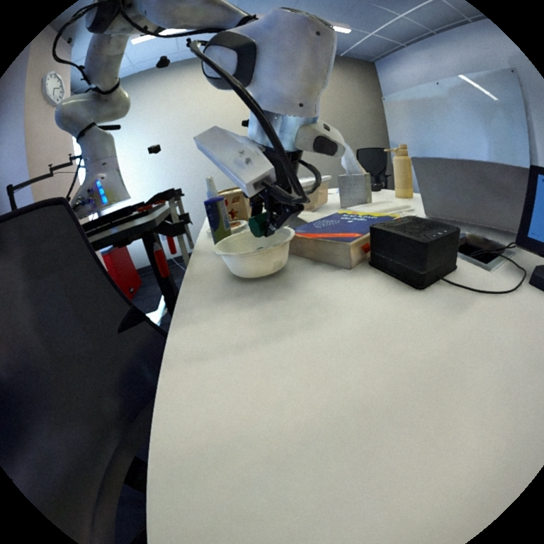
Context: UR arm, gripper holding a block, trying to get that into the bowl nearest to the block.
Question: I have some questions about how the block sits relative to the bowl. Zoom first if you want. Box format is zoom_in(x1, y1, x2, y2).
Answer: zoom_in(180, 160, 340, 320)
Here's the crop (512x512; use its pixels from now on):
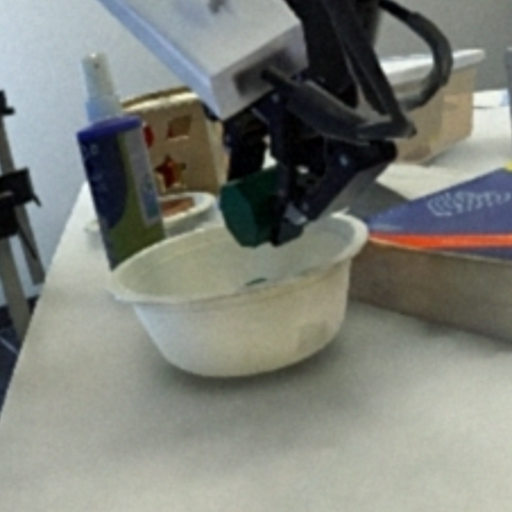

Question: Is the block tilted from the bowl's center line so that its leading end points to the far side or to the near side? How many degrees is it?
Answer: 1.5 deg to the near side

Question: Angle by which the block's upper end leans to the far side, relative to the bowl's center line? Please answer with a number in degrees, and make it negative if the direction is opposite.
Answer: +1.5

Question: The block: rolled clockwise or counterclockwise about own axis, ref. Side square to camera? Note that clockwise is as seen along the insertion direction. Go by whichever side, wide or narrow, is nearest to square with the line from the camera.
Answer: counterclockwise

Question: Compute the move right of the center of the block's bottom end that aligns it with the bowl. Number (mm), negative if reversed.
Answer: -24.6

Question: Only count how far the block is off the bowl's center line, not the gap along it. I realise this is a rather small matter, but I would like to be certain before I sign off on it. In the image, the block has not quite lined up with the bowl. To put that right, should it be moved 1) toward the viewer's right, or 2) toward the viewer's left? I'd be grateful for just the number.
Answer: 2
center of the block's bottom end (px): (275, 234)
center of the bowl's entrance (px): (235, 250)
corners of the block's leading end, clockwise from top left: (239, 246), (294, 222), (311, 223), (255, 248)
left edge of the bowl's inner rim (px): (119, 275)
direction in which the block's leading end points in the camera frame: [0.28, 0.88, 0.39]
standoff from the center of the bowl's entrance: 4.9 mm
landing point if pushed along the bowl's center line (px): (276, 242)
